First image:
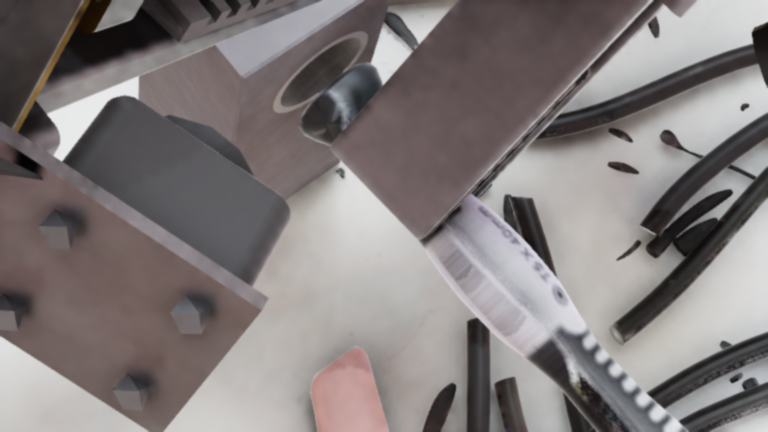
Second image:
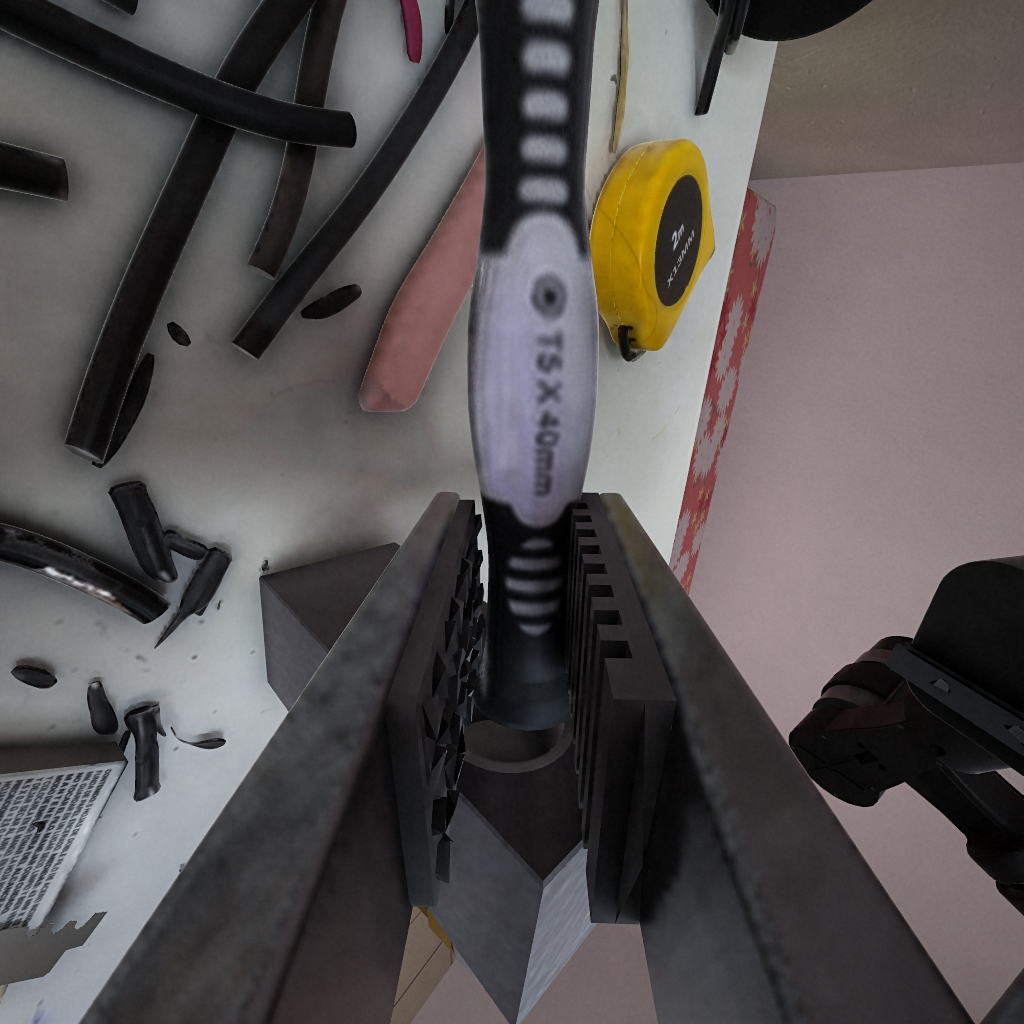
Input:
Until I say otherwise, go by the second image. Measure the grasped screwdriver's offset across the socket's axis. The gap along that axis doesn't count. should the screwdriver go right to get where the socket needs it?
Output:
no
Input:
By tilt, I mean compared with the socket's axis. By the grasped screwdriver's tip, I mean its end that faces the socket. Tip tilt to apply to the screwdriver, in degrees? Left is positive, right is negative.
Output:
+6.2°
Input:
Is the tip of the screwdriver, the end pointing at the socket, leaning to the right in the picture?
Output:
Yes
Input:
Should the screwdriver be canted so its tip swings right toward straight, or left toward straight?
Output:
Left
